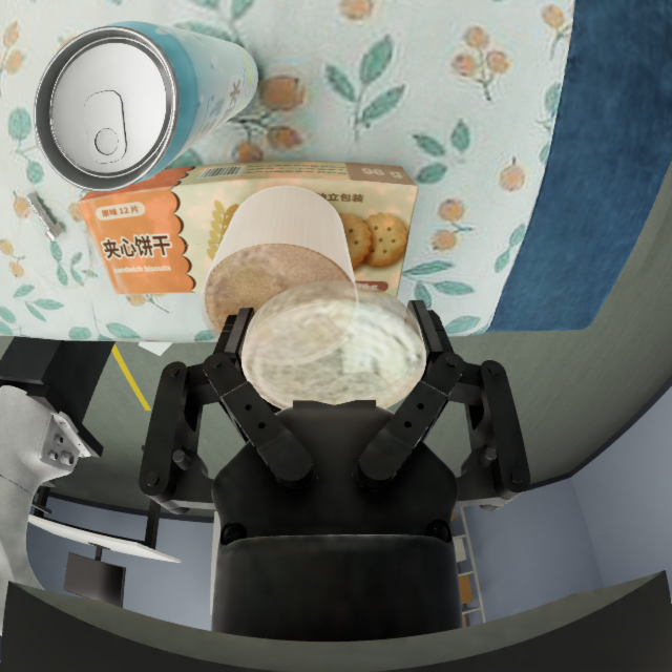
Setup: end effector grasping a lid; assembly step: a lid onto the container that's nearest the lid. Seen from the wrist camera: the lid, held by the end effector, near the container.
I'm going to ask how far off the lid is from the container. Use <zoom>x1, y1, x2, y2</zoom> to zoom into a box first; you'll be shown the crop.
<zoom>140, 140, 520, 520</zoom>
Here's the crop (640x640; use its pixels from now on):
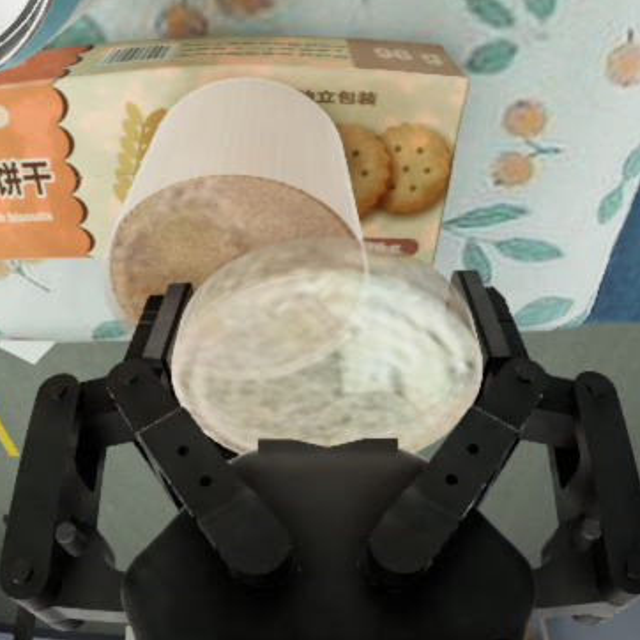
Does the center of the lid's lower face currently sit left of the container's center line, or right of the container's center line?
Right
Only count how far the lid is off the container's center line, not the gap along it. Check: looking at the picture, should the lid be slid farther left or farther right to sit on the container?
Farther left
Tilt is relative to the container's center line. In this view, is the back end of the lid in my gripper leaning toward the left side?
Yes
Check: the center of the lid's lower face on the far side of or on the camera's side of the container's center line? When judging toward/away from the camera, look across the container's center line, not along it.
Far side
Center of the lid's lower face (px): (326, 359)
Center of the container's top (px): (235, 287)
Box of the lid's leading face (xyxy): [179, 238, 475, 440]
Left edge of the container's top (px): (110, 290)
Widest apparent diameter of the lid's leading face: 296 px
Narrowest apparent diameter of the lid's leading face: 202 px
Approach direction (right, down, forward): [-0.07, -0.71, 0.70]
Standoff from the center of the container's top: 21 mm
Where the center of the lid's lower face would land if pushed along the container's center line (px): (322, 305)
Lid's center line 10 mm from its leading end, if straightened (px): (329, 387)
